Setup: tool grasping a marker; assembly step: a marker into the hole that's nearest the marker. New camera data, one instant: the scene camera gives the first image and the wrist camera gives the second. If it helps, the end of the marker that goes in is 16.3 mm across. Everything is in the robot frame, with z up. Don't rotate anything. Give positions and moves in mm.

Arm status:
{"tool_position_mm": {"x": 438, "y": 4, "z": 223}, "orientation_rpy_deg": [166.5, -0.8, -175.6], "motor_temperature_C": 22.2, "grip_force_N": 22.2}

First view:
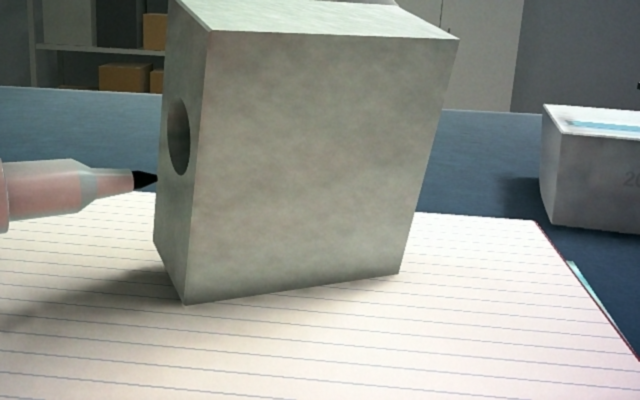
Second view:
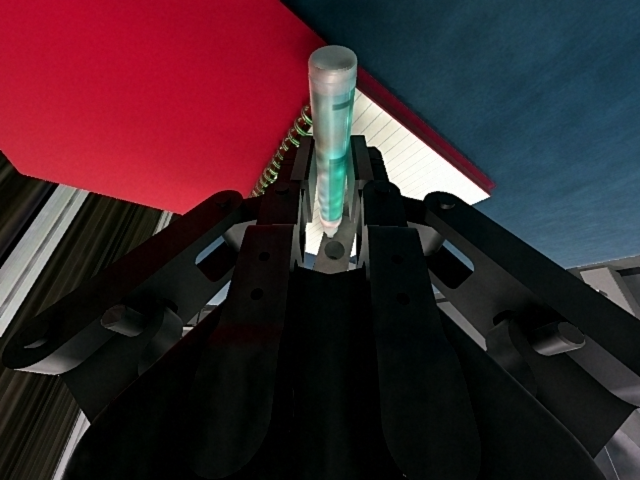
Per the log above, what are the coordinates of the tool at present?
{"x": 438, "y": 4, "z": 223}
